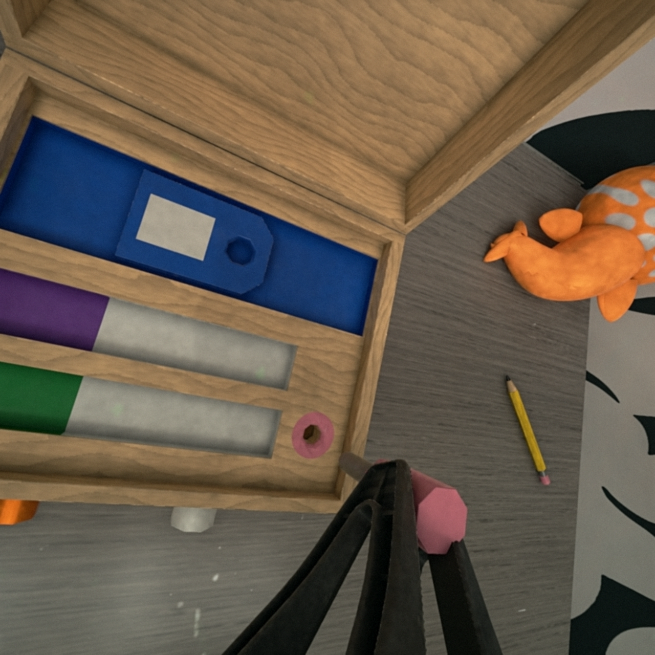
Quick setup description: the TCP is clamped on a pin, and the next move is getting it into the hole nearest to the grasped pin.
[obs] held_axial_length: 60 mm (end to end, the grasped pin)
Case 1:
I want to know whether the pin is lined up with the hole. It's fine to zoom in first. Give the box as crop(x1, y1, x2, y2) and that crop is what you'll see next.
crop(260, 390, 370, 500)
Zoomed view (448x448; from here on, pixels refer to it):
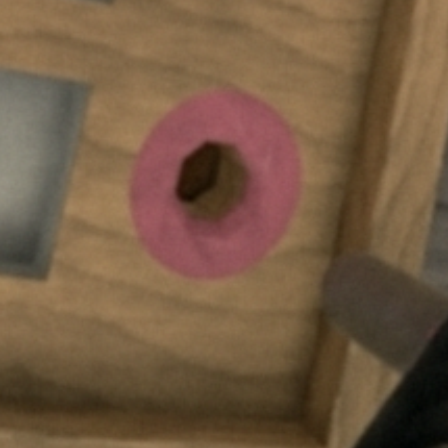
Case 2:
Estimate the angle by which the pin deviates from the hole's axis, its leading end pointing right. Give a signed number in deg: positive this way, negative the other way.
4
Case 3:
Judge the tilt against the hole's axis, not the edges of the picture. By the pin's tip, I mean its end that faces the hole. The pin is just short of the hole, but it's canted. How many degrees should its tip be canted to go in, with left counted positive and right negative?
+4°
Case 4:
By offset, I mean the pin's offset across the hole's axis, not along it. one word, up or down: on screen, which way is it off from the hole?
down
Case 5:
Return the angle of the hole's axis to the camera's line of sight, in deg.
27°
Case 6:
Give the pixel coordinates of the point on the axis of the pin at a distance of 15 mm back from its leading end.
(408, 324)
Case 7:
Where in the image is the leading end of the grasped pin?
(341, 283)
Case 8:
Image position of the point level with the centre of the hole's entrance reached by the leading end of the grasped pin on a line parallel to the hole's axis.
(240, 215)
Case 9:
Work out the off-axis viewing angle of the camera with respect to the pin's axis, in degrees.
27°
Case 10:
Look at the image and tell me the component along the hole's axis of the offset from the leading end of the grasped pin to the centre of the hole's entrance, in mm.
26.1 mm
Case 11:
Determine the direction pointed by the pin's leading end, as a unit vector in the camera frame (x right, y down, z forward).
[-0.35, 0.13, 0.93]
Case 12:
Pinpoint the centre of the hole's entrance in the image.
(218, 184)
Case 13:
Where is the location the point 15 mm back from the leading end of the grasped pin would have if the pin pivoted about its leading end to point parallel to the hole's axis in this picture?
(418, 334)
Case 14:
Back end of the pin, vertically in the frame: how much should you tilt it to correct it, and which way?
4°, down
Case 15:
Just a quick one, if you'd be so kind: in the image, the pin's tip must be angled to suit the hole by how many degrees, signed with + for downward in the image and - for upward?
-4°
